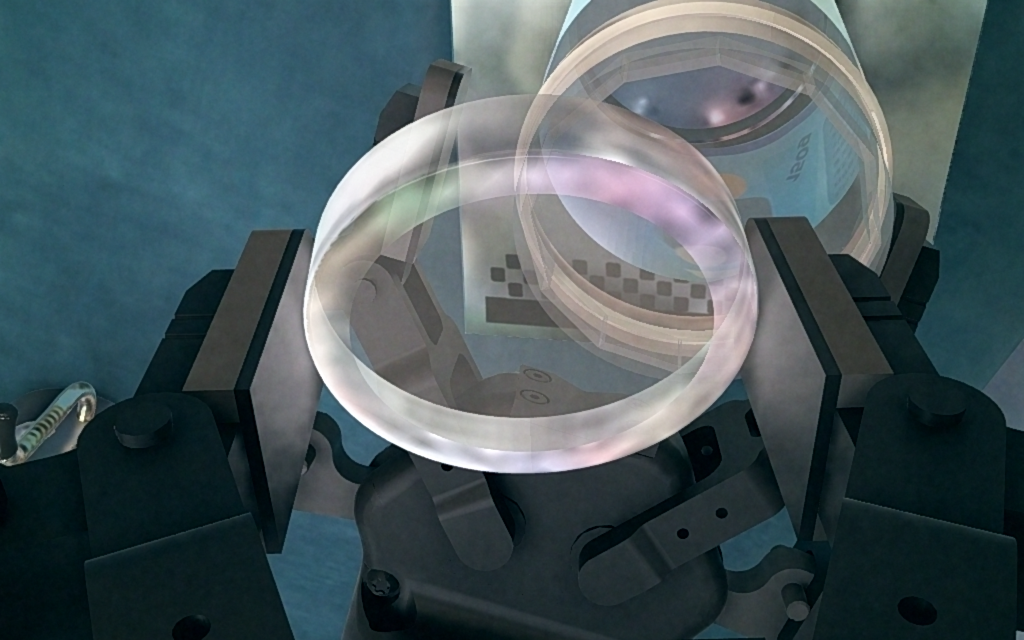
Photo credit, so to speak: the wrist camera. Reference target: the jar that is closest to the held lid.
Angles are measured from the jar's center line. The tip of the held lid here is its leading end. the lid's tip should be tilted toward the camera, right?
no
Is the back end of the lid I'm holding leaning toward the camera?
No.
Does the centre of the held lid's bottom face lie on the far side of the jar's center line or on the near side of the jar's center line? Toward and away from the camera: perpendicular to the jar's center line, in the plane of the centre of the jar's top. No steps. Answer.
Far side
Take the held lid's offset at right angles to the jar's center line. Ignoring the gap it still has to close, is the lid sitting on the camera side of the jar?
No
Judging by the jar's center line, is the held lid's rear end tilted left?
No
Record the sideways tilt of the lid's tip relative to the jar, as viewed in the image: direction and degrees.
Left, 10°
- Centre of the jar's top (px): (696, 224)
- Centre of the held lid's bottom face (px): (529, 278)
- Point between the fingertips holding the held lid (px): (529, 297)
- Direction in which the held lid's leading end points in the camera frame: [-0.02, -0.70, 0.71]
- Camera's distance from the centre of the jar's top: 14.8 cm
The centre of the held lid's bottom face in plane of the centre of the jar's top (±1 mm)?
No
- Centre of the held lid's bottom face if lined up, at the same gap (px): (697, 279)
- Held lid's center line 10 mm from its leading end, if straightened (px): (518, 320)
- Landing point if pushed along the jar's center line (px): (543, 225)
